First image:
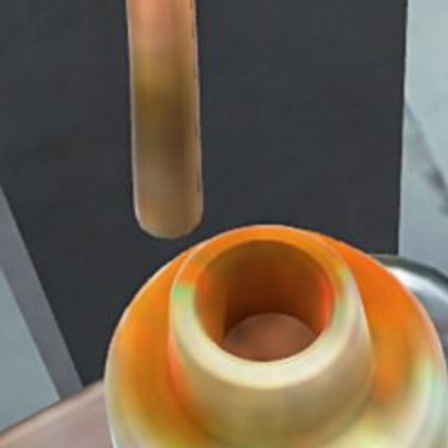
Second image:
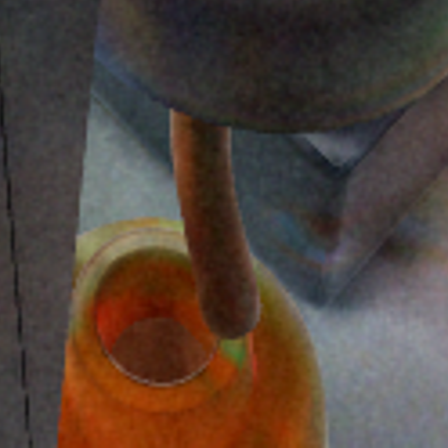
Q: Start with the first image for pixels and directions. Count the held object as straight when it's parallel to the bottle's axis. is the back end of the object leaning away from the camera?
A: yes
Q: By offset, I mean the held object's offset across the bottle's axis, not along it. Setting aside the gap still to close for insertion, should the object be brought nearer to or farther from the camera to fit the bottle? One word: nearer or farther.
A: nearer
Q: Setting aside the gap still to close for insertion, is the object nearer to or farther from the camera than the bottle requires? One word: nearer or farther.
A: farther
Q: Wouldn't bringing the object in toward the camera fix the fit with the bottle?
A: Yes
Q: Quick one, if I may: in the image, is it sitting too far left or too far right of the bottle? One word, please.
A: left
